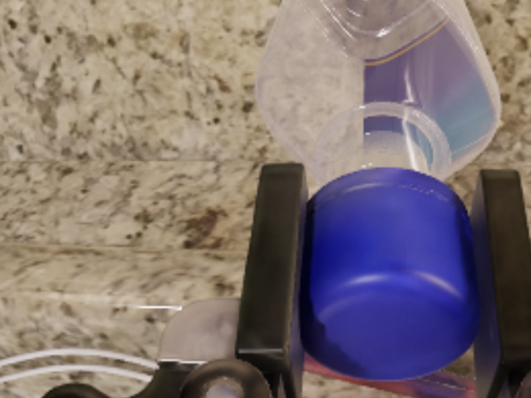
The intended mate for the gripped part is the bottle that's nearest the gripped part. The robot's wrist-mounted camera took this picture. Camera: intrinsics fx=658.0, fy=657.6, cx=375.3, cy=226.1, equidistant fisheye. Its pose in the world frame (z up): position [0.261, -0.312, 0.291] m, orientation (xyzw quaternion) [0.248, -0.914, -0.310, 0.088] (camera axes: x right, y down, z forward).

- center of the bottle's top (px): (383, 211)
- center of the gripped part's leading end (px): (384, 231)
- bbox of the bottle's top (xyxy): [324, 161, 441, 256]
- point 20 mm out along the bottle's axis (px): (384, 273)
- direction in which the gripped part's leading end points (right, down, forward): [-0.01, -0.72, 0.70]
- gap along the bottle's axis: 21.6 mm
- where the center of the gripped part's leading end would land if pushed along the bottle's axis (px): (382, 166)
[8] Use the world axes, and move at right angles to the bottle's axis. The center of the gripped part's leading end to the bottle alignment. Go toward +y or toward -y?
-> +y
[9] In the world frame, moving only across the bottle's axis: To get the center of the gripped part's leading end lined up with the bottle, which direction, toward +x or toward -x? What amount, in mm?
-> 5.9 mm -x
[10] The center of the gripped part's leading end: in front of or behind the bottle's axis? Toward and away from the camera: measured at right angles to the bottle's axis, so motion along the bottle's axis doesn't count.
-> in front
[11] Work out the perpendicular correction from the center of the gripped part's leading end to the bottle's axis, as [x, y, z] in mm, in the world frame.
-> [-5.9, 9.8, 0.0]
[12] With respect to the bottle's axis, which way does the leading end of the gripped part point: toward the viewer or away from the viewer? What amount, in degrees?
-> 8° toward
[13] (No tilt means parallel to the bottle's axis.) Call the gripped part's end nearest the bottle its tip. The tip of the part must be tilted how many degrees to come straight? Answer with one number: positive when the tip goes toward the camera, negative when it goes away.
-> -8°
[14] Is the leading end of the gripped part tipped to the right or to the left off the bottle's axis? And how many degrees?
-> 0°
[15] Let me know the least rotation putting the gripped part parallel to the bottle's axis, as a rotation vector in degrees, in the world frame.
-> [7, 4, 0]
